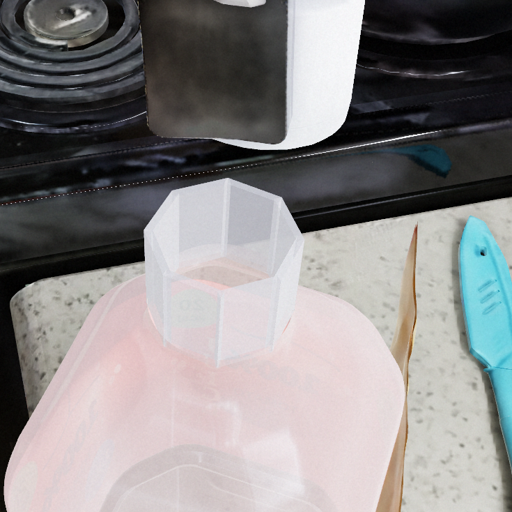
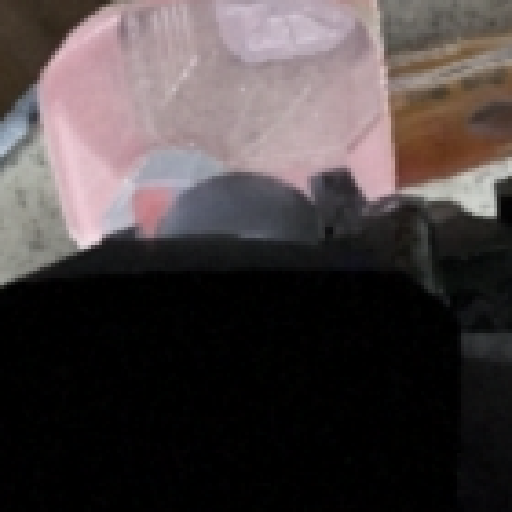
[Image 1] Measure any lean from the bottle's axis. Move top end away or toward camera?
toward

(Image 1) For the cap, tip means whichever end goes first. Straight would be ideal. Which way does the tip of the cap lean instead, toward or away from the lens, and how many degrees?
Toward the lens, 8°

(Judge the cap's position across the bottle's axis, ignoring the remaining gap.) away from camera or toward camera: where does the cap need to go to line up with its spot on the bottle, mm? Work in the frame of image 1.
toward camera, 17 mm

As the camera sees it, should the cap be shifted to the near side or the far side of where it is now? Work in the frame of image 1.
the near side

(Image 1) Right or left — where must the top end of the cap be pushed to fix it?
It must be pushed to the left.

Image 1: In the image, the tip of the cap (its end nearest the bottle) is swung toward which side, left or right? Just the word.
left

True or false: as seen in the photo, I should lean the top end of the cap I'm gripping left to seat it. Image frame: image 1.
True

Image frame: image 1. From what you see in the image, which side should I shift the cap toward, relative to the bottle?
The left
